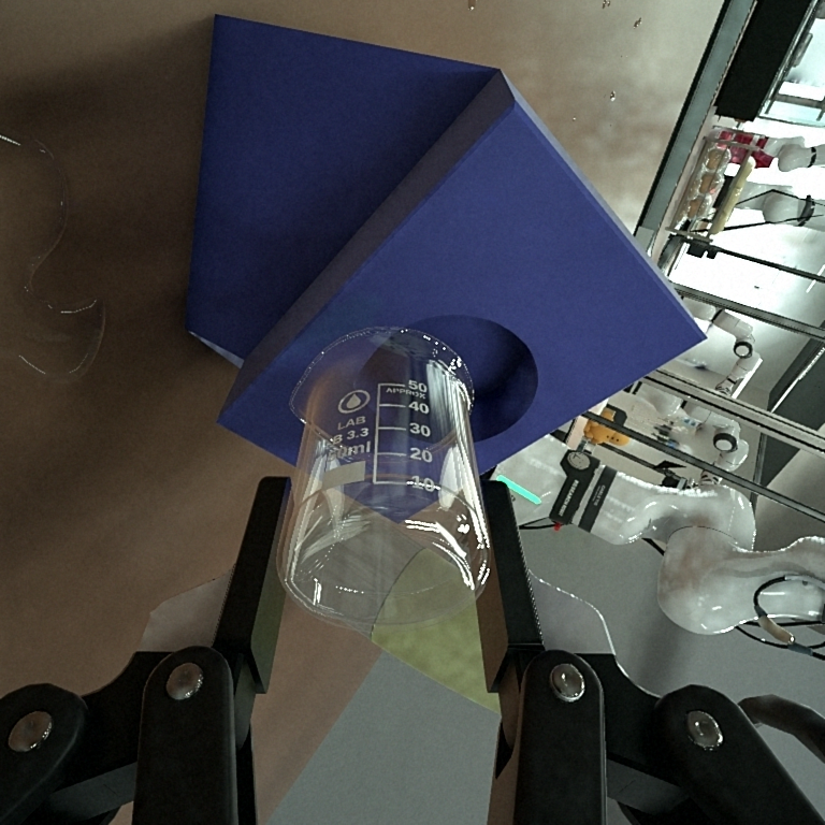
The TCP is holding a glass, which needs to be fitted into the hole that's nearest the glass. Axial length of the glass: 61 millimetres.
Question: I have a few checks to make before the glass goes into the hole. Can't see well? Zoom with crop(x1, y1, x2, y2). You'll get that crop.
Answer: crop(180, 160, 660, 640)
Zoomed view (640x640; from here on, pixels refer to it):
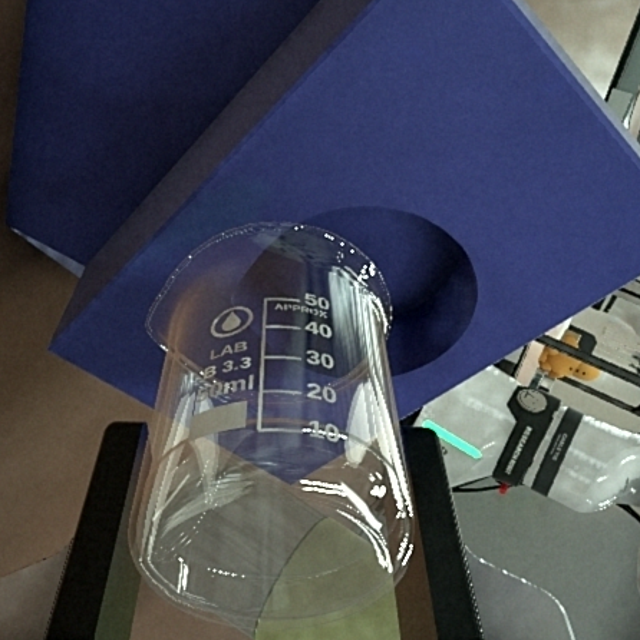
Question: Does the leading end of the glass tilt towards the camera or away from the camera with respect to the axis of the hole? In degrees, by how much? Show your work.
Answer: If it were straight, the glass would be seen about 42° from end-on
It's seen about 38° from end-on
Its tail end leans 42 - 38 = 4° towards the camera, so its leading end points away from the camera
Answer: 4° away
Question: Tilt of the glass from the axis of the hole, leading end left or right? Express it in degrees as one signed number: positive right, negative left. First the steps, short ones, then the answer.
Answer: Leading end at [269, 317]
50 mm back along its center line: [261, 509]
If it were straight, that would be at [243, 521]
The difference has a component of 18.6 px right
At about 6.24 px/mm, that's 18.6 / 6.24 = 3.0 mm
Its tail end leans asin(3.0 / 50) = 3° that way, so its leading end points left
Answer: -3
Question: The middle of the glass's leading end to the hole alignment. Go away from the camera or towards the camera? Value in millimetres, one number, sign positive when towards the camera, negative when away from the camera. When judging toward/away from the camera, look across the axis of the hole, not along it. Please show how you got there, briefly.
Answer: Leading end at [269, 317], hole at [353, 301]
Gap along the axis ≈ 3.9 mm
Pushed straight in, it lands at [270, 305]
Its miss has a component of 8.7 px away from the camera
Scale that way ≈ 3.46 px/mm
Offset = 8.7 / 3.46 = 2.5 mm
Answer: 2.5
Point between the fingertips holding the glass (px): [272, 451]
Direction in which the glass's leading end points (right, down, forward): [-0.02, -0.63, 0.77]
